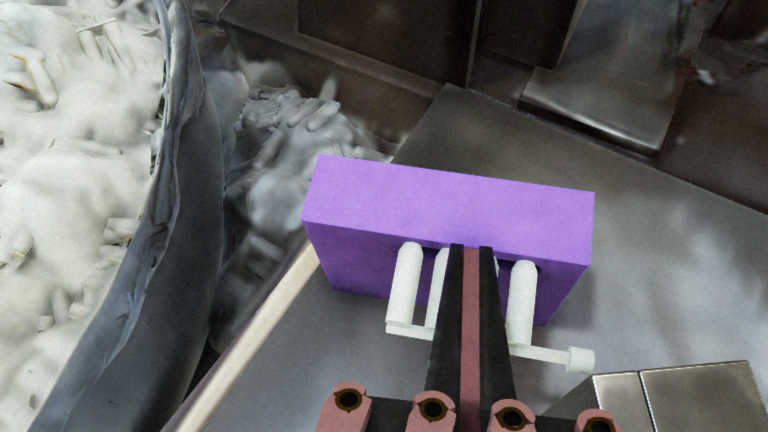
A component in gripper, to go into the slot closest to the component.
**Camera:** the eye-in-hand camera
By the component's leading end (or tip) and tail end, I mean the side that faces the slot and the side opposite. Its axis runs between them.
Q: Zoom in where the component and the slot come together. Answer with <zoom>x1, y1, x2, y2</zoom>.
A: <zoom>330, 90, 630, 390</zoom>
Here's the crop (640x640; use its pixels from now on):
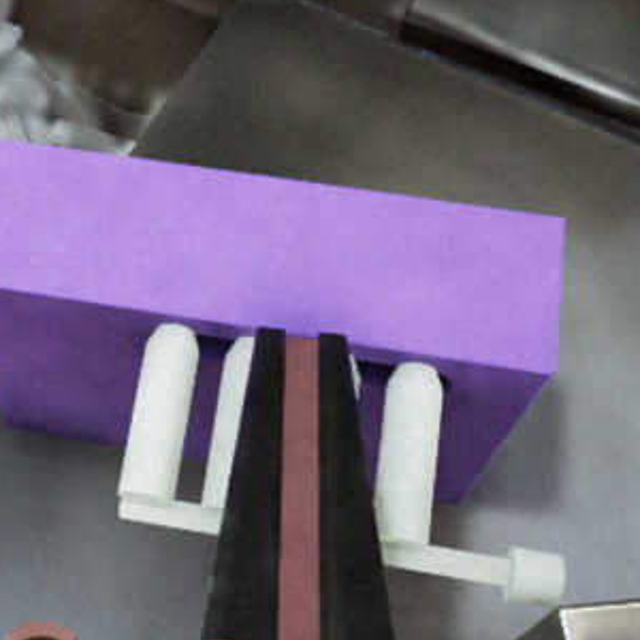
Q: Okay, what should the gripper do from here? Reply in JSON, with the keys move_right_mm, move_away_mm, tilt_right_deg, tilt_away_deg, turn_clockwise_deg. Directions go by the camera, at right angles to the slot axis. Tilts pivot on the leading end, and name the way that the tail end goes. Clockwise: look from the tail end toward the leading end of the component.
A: {"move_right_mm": 1.5, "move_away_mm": 6.6, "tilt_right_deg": 0, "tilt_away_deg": -3, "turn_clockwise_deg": -1}
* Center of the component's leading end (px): (294, 349)
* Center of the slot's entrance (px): (302, 362)
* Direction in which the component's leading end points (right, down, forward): [0.19, -0.91, 0.36]
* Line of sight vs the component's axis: 71°
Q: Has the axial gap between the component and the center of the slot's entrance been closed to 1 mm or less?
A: Yes
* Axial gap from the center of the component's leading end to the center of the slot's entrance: 0.0006 m
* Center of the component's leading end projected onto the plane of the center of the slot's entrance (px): (295, 346)
